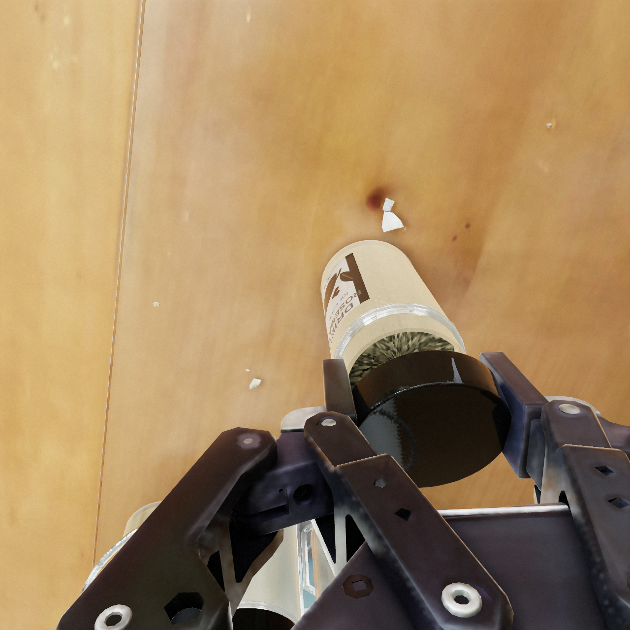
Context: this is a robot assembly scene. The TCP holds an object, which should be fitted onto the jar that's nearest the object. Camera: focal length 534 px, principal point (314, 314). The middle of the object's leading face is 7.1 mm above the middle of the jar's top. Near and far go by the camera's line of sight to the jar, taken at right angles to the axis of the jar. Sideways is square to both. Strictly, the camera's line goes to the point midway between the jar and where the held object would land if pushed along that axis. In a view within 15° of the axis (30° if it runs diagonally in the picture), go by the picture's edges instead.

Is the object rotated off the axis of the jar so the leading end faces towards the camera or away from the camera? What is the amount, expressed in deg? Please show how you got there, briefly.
If it were straight, the object would be seen about 36° from end-on
It's seen about 50° from end-on
Its rear end leans 50 - 36 = 14° away from the camera, so its leading end points towards the camera
=> Towards, 14 degrees

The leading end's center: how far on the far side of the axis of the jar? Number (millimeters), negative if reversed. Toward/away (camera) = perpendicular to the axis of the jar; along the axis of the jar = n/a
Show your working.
Leading end at (421, 406), jar at (407, 387)
Gap along the axis ≈ 7.1 mm
Pushed straight on, it lands at (416, 393)
Its miss has a component of 9.3 px away from the camera
Scale that way ≈ 2.79 px/mm
Offset = 9.3 / 2.79 = 3.3 mm
=> +3.3

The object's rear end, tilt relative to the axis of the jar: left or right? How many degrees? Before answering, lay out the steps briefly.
Leading end at (421, 406)
10 mm back along its center line: (429, 434)
If it were straight, that would be at (430, 427)
The difference has a component of 3.0 px left
At about 3.66 px/mm, that's 3.0 / 3.66 = 0.8 mm
Its rear end leans asin(0.8 / 10) = 5° that way, so its leading end points right
=> Left, 5 degrees

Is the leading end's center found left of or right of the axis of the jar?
Right

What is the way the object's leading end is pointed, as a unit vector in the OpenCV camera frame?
[-0.06, -0.62, 0.79]

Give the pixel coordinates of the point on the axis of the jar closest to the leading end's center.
(412, 400)
